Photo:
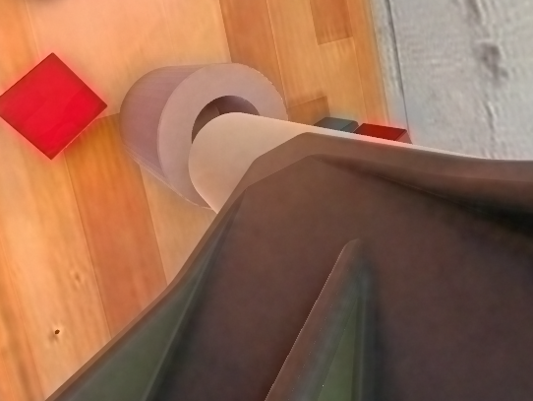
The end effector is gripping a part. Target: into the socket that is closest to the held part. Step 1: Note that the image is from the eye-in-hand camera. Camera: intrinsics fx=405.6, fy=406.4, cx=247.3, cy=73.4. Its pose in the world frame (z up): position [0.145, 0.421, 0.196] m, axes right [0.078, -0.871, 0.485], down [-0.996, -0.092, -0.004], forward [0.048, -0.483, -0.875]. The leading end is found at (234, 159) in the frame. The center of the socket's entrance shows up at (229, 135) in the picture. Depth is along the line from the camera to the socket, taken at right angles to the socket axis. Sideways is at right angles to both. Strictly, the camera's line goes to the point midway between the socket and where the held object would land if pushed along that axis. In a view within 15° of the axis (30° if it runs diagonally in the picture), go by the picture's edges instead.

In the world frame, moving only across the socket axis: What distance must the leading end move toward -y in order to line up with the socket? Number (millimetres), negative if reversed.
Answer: 9
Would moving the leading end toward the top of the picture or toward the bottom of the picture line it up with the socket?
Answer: Up
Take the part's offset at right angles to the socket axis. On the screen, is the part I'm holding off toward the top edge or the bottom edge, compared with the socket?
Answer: bottom
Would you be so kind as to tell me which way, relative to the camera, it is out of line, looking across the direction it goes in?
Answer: Toward the camera
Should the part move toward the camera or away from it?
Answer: away
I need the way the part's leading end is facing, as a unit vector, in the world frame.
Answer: [-0.01, -0.16, -0.99]
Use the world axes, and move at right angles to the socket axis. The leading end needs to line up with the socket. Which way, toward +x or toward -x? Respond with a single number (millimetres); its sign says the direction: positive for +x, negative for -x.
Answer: 5
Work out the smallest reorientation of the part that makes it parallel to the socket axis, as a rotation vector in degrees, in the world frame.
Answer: [9, -1, 0]
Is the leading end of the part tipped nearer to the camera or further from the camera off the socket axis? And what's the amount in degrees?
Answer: Further, 9°
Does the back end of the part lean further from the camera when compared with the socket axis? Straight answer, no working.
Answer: No
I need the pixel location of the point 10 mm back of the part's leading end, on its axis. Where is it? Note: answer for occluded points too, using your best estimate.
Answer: (245, 165)
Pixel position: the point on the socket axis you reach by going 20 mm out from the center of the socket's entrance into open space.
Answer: (257, 143)
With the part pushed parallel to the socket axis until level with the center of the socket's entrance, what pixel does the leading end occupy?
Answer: (205, 148)
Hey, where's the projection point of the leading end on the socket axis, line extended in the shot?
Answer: (261, 145)
